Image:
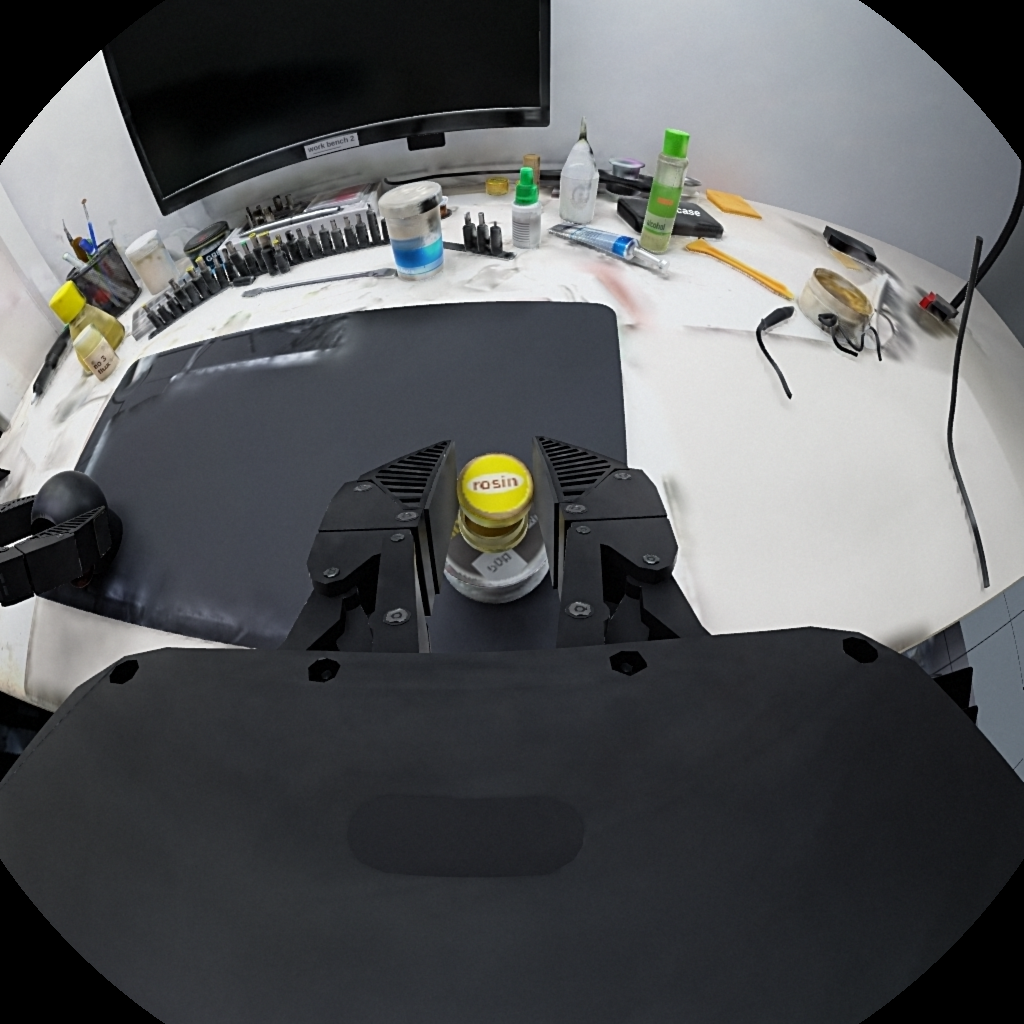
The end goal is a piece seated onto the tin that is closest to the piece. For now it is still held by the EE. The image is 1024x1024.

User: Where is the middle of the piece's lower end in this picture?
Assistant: (496, 493)
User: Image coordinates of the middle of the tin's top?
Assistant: (492, 509)
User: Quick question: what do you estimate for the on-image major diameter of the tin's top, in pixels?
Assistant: 65 px
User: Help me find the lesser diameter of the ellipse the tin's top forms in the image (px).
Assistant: 57 px
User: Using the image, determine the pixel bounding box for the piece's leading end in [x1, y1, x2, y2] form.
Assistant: [458, 462, 533, 527]
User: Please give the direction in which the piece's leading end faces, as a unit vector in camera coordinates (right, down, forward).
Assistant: [0.00, 0.44, 0.90]
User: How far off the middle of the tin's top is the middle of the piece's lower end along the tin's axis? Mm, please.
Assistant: 9 mm
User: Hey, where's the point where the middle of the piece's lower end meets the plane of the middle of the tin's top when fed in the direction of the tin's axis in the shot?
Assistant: (497, 503)
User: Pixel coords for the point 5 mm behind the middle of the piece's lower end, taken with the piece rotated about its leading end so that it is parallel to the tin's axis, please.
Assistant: (495, 487)
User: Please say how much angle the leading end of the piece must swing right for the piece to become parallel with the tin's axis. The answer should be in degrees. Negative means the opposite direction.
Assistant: 1
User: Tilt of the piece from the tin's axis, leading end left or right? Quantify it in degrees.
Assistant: left, 1°
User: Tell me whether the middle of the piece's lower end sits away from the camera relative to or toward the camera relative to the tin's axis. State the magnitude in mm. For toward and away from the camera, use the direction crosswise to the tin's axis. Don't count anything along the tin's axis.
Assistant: away, 3 mm
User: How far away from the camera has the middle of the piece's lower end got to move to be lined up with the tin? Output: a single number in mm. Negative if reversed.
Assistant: -3
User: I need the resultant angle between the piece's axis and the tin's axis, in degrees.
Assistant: 1°
